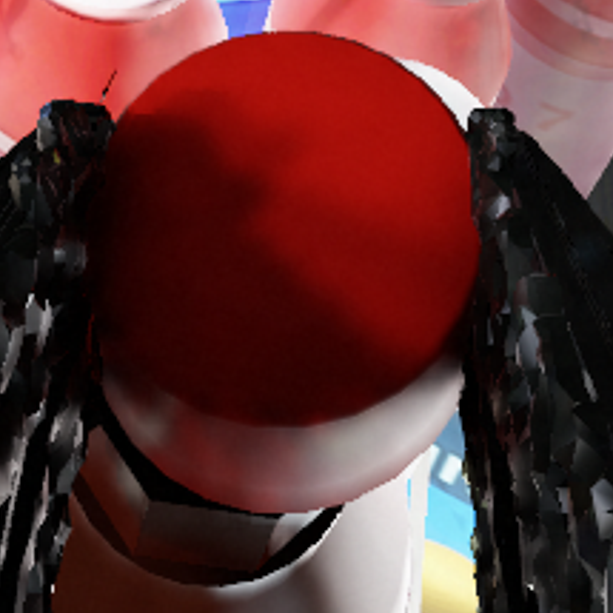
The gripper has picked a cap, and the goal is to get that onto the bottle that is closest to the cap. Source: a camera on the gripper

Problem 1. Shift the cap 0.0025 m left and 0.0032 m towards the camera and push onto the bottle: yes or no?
No. Swing the cap's tail end 8° right and 9° away from the camera, pivoting on its bottom. Then make that move, and push it straight on.

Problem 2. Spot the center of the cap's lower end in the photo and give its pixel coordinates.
(286, 291)

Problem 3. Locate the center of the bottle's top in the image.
(233, 347)

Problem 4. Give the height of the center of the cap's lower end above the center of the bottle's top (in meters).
0.0052

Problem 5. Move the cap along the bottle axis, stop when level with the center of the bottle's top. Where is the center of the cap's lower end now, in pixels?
(274, 323)

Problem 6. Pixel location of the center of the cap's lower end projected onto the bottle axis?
(243, 316)

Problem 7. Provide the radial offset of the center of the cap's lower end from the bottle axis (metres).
0.0040
